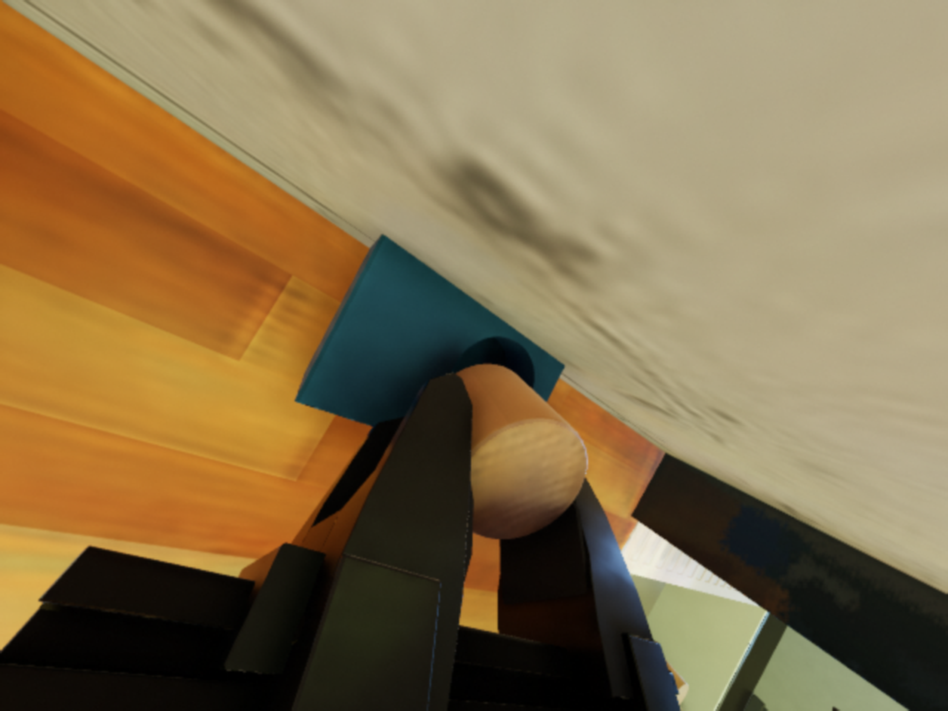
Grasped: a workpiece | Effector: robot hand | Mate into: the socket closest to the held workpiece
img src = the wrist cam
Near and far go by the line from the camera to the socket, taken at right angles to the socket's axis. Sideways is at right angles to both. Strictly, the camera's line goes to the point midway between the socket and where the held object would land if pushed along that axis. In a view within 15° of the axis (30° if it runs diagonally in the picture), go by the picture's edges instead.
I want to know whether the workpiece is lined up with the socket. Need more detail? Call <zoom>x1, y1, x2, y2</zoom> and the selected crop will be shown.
<zoom>340, 280, 590, 530</zoom>
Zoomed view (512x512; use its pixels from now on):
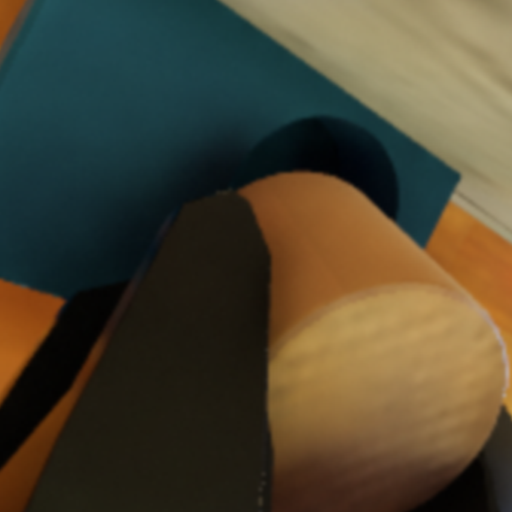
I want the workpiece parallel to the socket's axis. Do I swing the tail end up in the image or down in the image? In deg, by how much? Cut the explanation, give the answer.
10 degrees up
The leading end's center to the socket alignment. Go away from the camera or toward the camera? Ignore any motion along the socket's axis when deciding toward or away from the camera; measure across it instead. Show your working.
Leading end at [288, 267], socket at [315, 214]
Gap along the axis ≈ 5.4 mm
Pushed straight in, it lands at [272, 253]
Its miss has a component of 12.0 px toward the camera
Scale that way ≈ 5.75 px/mm
Offset = 12.0 / 5.75 = 2.1 mm
Answer: Away
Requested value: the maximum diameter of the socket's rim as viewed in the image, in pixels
200
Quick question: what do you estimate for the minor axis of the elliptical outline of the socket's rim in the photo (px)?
167
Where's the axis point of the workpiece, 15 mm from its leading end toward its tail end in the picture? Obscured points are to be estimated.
[326, 330]
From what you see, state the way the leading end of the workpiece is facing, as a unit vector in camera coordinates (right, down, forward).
[-0.27, -0.32, 0.91]
